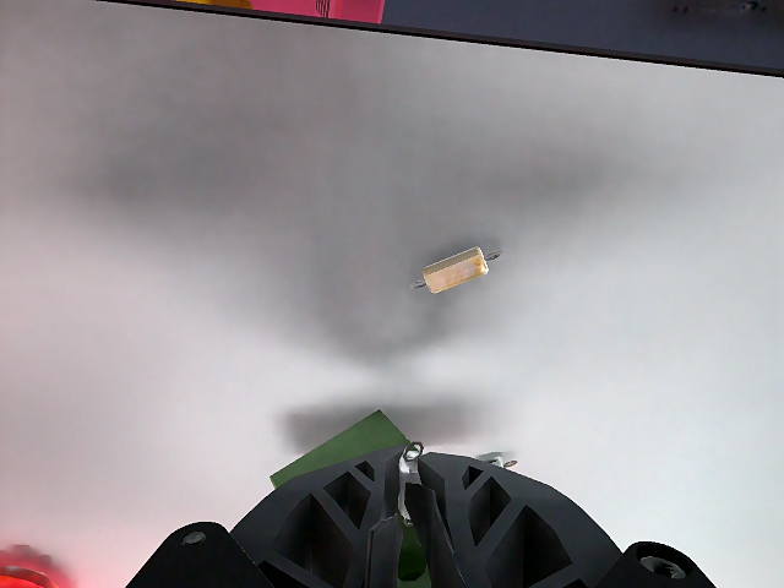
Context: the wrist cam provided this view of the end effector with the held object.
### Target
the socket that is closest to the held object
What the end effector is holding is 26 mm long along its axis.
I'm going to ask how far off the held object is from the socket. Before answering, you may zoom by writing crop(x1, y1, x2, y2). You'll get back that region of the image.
crop(320, 408, 500, 588)
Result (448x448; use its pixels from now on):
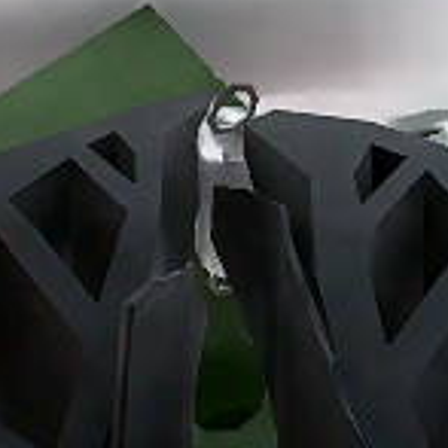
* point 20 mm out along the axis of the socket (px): (196, 265)
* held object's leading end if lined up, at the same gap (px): (217, 368)
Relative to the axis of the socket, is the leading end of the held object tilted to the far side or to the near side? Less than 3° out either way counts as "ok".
near side
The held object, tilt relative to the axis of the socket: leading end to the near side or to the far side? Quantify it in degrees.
11° to the near side
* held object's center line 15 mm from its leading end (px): (232, 178)
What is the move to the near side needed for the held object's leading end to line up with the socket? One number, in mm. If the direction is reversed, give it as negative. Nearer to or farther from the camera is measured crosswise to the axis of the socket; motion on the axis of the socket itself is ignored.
7.1
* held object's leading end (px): (233, 292)
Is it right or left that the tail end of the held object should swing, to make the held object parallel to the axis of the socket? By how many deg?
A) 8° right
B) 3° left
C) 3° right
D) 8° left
D
